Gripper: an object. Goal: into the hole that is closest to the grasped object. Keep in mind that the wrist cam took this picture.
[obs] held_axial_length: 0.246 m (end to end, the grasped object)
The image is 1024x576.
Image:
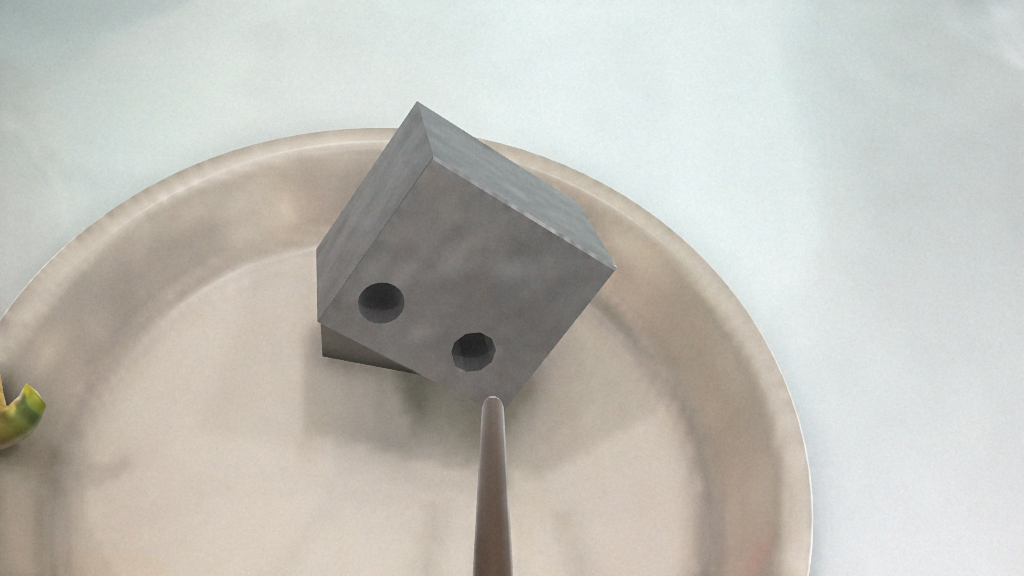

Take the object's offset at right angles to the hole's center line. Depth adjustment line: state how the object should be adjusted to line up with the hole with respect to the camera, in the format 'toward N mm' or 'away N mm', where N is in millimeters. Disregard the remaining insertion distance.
away 1 mm
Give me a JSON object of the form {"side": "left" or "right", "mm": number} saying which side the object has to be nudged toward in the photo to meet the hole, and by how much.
{"side": "left", "mm": 1}
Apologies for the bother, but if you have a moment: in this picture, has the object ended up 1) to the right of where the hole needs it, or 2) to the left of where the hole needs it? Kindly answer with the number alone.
1
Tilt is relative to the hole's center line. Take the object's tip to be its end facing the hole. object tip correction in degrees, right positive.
-6
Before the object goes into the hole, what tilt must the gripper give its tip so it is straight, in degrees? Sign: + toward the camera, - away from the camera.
+13°
